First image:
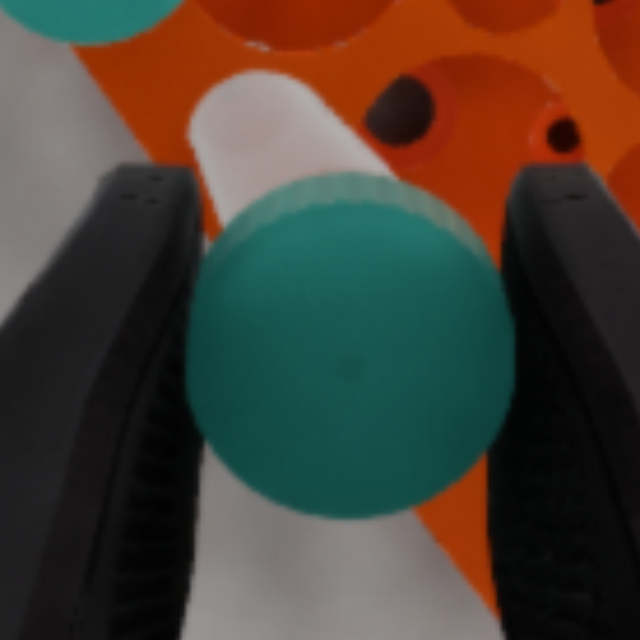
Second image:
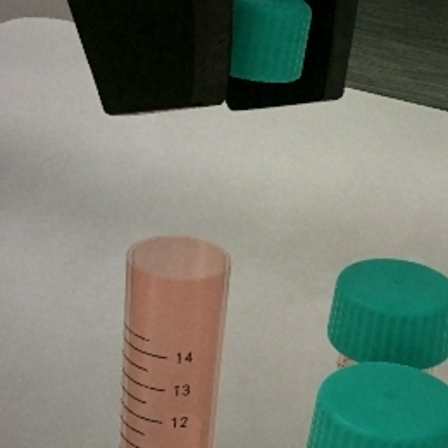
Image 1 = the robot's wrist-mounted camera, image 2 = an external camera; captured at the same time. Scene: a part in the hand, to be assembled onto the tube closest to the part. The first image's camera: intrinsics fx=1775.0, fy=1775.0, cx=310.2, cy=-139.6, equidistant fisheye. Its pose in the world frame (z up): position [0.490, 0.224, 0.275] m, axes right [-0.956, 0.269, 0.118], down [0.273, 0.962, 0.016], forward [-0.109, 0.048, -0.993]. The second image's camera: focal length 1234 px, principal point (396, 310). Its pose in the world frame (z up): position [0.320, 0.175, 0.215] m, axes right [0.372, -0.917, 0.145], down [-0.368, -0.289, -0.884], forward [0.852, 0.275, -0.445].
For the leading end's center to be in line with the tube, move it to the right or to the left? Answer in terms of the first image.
Right
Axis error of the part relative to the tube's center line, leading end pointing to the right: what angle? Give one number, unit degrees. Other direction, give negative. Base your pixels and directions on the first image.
6.9
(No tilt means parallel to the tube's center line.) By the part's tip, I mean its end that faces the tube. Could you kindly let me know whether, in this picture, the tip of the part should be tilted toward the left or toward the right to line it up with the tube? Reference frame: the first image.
The tip should be tilted toward the left.
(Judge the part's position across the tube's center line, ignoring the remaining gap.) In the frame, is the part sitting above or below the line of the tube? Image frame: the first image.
Above
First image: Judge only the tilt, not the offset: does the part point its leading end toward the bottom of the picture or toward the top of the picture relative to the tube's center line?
Down
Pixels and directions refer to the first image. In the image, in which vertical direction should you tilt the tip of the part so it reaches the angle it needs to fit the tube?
Up
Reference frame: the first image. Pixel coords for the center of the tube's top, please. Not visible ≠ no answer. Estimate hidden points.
(342, 262)
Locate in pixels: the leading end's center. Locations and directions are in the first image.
(347, 329)
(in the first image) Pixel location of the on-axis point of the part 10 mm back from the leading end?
(350, 365)
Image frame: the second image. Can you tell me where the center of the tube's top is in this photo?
(179, 256)
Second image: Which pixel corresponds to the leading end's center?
(231, 59)
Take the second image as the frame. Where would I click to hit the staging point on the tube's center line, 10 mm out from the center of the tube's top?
(183, 199)
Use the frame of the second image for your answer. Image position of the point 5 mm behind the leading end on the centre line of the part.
(239, 27)
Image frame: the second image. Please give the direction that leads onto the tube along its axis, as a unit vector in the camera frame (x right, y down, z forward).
[-0.15, 0.88, 0.45]
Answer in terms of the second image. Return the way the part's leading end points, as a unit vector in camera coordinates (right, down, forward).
[-0.26, 0.89, 0.38]
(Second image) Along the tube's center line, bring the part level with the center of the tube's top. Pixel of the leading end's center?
(214, 258)
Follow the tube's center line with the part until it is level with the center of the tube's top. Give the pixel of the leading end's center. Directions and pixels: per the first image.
(292, 220)
